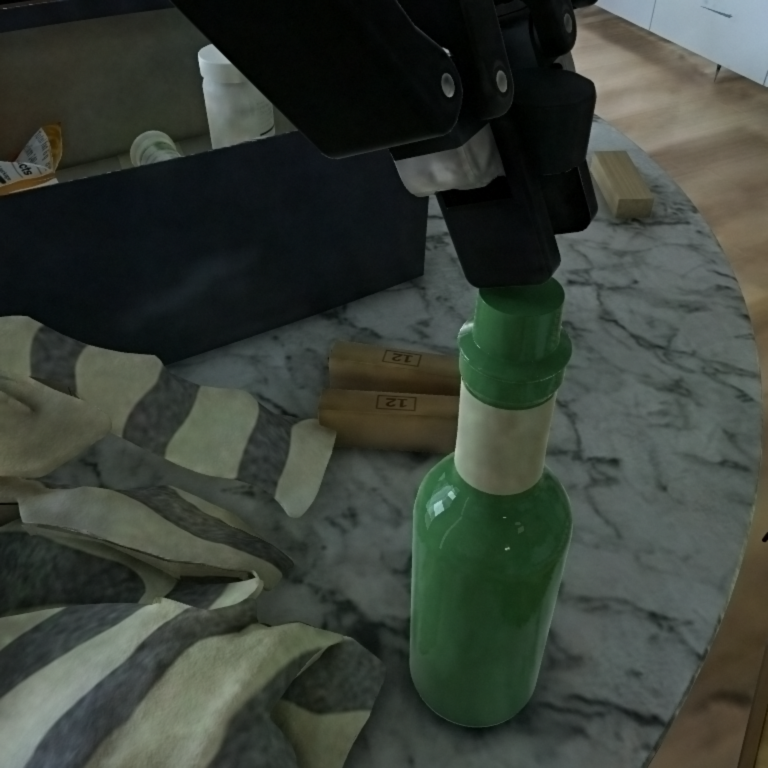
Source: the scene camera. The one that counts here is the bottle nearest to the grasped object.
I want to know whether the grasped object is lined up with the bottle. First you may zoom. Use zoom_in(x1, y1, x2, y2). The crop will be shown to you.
zoom_in(400, 20, 750, 370)
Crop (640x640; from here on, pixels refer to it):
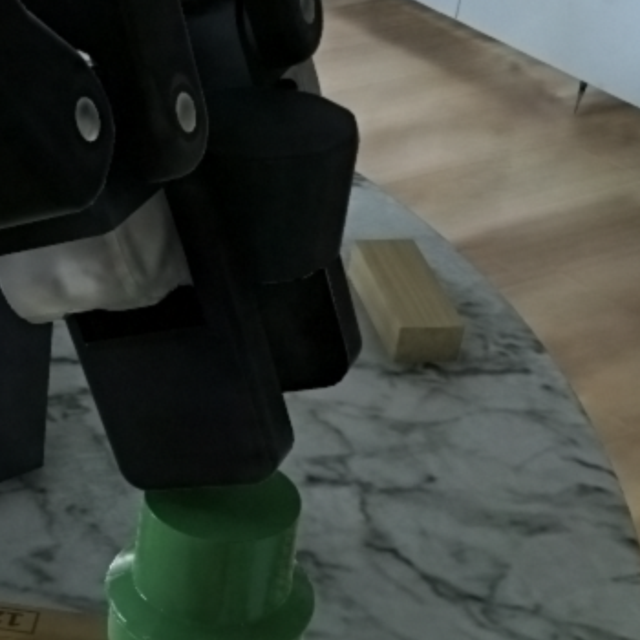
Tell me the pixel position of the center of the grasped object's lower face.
(244, 242)
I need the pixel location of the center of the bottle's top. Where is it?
(222, 495)
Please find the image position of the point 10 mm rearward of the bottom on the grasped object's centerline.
(253, 160)
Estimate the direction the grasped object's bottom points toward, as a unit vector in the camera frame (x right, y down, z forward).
[0.02, 0.74, 0.67]
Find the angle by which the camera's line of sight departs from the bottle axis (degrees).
55°
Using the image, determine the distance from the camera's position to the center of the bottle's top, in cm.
18.8 cm
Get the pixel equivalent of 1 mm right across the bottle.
8.0
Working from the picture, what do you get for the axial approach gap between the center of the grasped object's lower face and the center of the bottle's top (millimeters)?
29.1 mm
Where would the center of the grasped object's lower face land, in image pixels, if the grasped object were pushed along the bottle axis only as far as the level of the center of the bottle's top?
(218, 448)
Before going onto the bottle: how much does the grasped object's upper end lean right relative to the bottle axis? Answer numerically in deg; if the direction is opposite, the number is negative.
-1
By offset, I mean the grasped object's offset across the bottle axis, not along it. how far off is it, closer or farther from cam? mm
farther, 10.6 mm
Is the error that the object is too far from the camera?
Yes
